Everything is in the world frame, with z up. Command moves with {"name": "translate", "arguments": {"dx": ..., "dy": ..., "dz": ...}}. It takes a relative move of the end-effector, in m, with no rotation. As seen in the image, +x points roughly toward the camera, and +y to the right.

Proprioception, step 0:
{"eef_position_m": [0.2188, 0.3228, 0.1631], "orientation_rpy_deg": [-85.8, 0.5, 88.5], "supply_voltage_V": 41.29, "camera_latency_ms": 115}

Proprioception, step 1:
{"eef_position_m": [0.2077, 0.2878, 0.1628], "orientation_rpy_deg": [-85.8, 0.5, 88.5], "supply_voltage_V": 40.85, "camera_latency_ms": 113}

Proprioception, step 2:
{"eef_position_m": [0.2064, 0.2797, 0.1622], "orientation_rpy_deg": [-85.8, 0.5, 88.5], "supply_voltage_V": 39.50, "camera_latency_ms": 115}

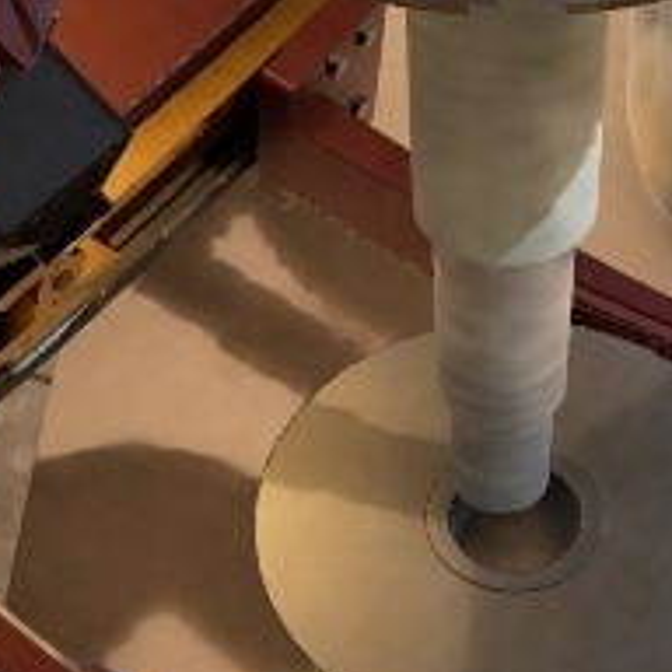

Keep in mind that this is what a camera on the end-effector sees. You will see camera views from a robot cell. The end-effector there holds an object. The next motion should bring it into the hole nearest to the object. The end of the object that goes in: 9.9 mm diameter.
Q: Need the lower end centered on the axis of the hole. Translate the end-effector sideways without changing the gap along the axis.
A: {"name": "translate", "arguments": {"dx": 0.0036, "dy": 0.0014, "dz": 0.0000}}

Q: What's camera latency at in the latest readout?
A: 115 ms

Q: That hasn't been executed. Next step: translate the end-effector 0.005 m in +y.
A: {"name": "translate", "arguments": {"dx": 0.0000, "dy": 0.0050, "dz": 0.0000}}

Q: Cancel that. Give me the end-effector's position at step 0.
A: [0.2188, 0.3228, 0.1631]

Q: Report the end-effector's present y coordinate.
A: 0.2797 m
